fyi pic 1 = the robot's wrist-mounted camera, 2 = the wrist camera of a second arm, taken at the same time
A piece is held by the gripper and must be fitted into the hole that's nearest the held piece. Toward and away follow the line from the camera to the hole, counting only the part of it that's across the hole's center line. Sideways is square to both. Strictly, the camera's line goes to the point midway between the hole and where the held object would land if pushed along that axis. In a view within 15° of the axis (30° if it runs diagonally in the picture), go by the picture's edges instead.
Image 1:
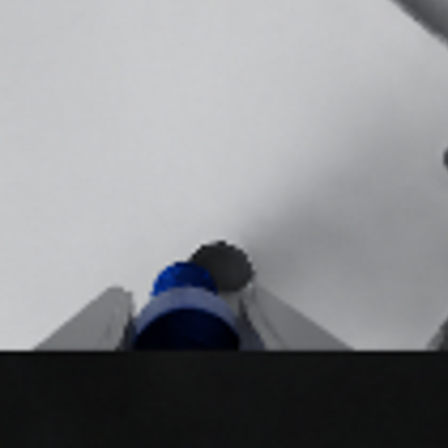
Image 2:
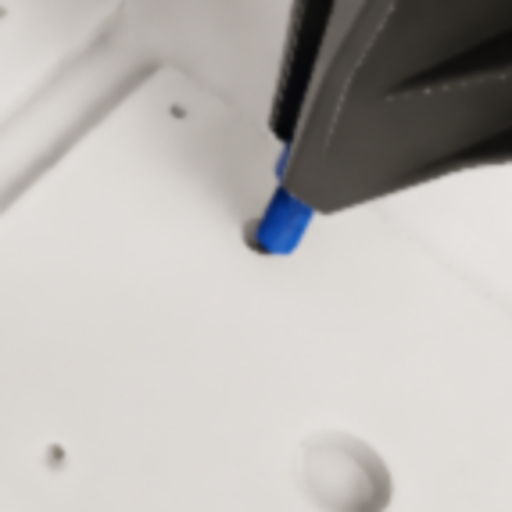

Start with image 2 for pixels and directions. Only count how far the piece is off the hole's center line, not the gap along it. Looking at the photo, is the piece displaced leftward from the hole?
No
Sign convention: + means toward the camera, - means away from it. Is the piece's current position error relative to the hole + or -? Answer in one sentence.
The error is +.
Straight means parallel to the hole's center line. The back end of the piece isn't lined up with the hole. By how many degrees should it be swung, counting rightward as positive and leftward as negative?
+6°
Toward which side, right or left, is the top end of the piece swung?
left
